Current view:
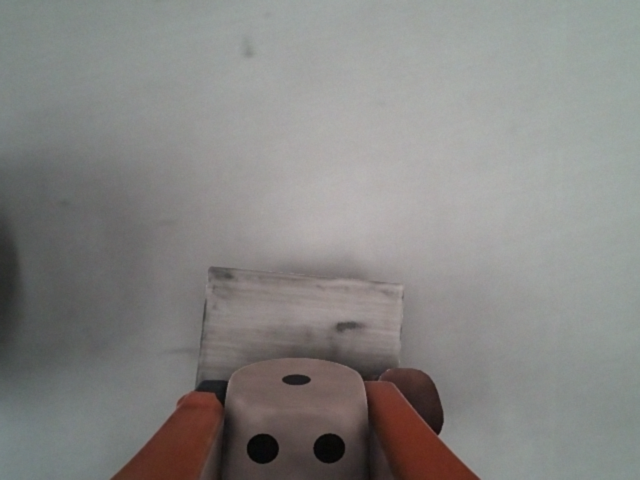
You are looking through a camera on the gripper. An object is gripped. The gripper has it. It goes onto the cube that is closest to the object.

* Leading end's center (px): (295, 414)
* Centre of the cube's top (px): (298, 374)
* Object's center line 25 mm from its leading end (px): (295, 475)
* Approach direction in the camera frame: [-0.04, 0.15, 0.99]
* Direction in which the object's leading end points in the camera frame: [-0.04, -0.14, 0.99]
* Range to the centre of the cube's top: 14.2 cm
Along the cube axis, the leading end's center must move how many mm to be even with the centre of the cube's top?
Can't tell exactly when looking along the axis: probably 4 to 20 mm. A look from the side would settle it.
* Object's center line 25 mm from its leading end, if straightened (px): (294, 435)
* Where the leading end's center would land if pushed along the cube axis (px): (295, 408)
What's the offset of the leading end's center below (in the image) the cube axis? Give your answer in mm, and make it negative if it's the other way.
+8
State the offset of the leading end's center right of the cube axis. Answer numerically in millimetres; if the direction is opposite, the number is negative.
-1
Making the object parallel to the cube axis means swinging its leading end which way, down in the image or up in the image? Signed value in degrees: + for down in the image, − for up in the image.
+16.3
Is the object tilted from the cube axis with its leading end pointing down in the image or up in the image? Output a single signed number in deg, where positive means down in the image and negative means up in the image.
-16.3
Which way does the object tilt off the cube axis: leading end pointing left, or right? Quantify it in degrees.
Left, 0.6°
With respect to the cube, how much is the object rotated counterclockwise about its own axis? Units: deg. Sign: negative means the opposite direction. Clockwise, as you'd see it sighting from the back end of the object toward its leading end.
+4.6
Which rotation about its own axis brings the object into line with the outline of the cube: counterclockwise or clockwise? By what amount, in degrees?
Clockwise, 4.6°
